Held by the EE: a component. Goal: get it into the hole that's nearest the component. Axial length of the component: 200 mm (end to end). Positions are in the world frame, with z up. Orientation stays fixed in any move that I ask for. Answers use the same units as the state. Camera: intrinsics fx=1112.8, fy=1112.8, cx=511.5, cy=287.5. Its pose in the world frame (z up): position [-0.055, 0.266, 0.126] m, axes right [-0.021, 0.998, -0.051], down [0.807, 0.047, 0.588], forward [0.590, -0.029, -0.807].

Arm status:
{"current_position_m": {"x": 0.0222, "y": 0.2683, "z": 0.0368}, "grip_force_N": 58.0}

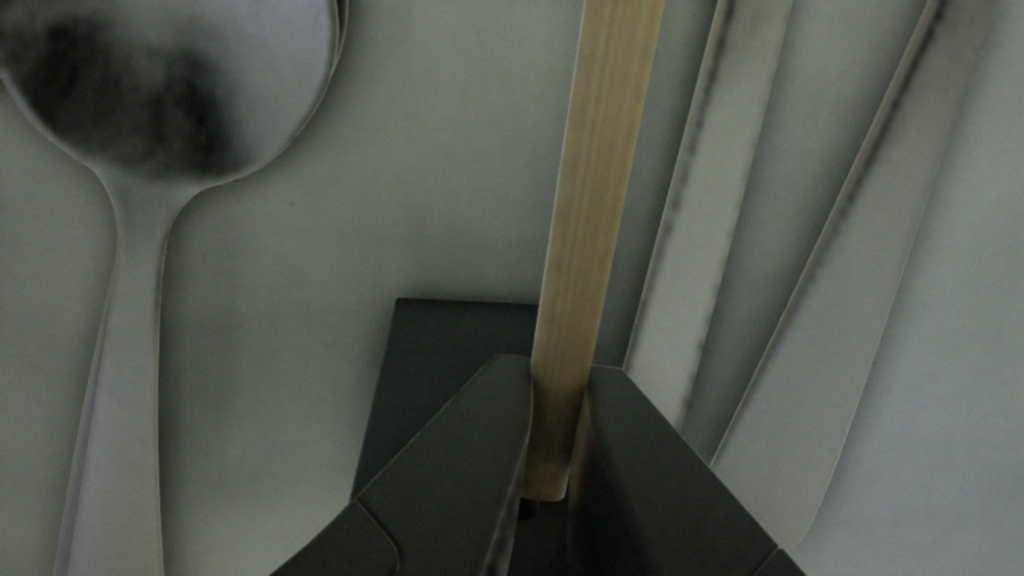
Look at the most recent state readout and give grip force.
58.0 N

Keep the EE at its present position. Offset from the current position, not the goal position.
{"x": 0.0000, "y": 0.0000, "z": 0.0000}

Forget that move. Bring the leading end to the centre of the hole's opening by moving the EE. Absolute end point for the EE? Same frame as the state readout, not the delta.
{"x": 0.0243, "y": 0.2643, "z": 0.0366}
